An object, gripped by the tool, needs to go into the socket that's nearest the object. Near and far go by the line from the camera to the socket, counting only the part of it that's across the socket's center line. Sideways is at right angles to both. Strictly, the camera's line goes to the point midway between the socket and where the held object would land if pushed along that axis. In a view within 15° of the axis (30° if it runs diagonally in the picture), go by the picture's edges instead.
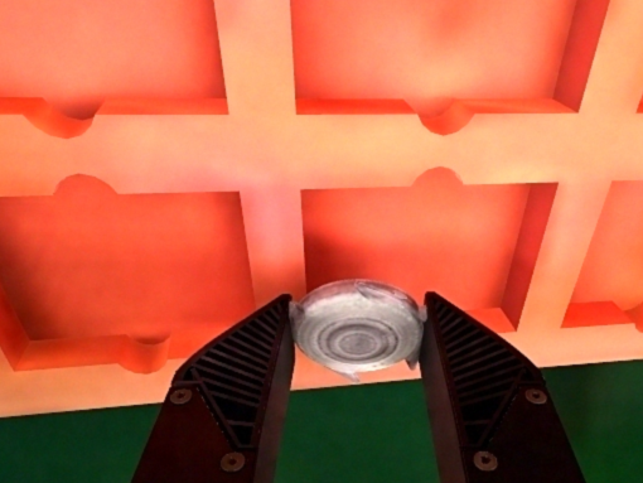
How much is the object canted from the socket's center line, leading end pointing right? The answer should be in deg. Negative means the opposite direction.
14.0
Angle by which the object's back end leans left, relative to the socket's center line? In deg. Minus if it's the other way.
14.0
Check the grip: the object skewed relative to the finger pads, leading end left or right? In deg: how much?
left, 0.1°
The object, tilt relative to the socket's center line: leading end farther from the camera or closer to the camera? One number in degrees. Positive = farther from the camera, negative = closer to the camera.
-11.2
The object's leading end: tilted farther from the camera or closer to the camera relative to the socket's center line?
closer
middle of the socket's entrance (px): [424, 269]
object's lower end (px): [357, 318]
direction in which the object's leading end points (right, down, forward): [0.00, -0.79, 0.61]
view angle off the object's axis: 52.2°
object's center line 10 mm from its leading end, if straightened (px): [363, 337]
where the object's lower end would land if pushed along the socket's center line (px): [352, 301]
